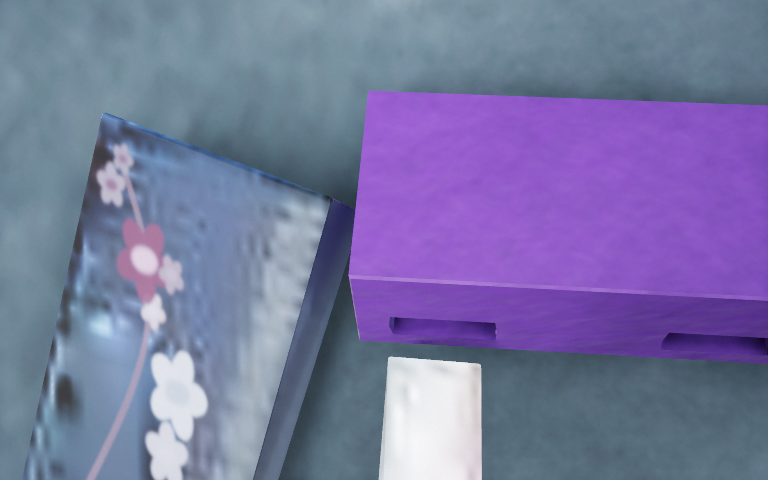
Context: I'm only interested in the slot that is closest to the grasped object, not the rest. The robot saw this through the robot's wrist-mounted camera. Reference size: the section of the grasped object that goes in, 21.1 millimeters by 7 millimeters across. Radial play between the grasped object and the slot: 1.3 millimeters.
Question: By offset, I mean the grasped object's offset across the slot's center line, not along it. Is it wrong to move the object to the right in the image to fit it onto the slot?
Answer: No
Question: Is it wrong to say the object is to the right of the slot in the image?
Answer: Yes
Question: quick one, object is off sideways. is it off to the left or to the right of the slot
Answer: to the left
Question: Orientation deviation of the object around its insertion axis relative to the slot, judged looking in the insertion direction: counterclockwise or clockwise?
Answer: clockwise
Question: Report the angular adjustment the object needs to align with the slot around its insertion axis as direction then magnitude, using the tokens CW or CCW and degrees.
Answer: CCW 7
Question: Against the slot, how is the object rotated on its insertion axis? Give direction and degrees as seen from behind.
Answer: Clockwise 7°
